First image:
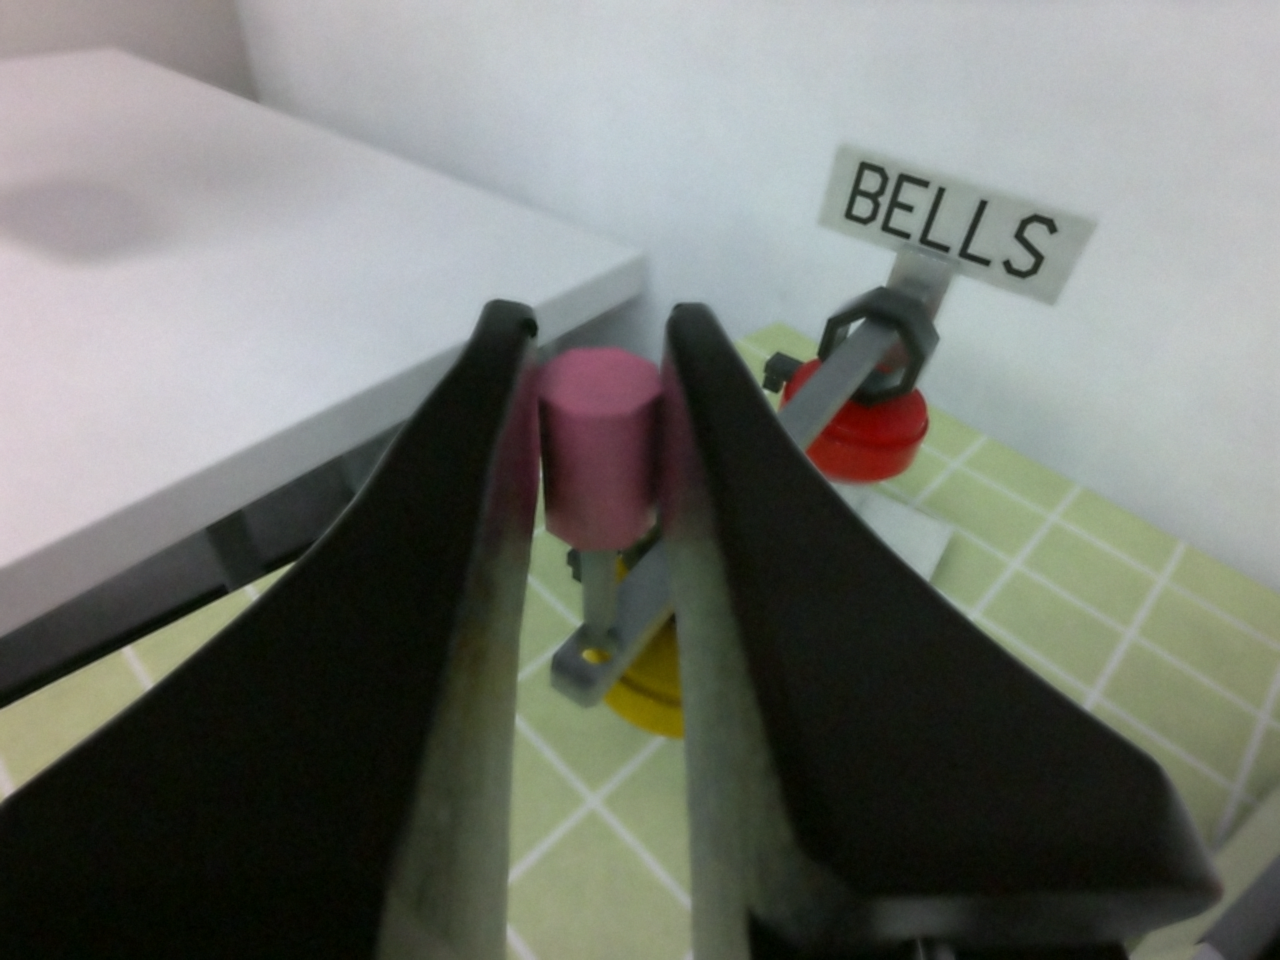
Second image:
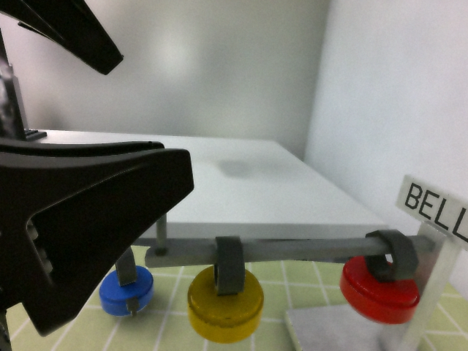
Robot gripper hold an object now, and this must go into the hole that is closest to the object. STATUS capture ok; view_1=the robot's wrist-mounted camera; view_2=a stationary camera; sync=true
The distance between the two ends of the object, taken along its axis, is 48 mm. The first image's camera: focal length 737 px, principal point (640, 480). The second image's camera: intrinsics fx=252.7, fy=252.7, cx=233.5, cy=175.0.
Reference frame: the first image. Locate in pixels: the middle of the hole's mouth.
(597, 643)

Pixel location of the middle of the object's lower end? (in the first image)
(598, 632)

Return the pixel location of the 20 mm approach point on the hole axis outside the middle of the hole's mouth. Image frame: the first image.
(605, 563)

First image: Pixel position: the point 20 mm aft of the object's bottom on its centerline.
(598, 544)

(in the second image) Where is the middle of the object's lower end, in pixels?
(161, 248)

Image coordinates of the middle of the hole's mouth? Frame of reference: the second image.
(160, 251)

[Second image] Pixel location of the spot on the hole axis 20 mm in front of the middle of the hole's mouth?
(159, 219)

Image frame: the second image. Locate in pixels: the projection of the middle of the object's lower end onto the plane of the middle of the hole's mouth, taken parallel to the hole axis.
(162, 251)

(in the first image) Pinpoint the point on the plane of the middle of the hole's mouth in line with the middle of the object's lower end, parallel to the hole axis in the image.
(597, 640)

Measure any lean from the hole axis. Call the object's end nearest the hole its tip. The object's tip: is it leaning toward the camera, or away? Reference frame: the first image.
toward

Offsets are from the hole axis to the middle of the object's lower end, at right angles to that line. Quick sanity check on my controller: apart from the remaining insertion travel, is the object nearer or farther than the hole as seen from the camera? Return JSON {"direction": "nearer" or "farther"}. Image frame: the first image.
{"direction": "farther"}

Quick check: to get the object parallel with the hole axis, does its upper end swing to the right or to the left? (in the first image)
right

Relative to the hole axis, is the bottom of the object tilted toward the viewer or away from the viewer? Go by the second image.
toward

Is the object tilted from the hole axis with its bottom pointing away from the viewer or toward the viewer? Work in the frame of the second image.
toward
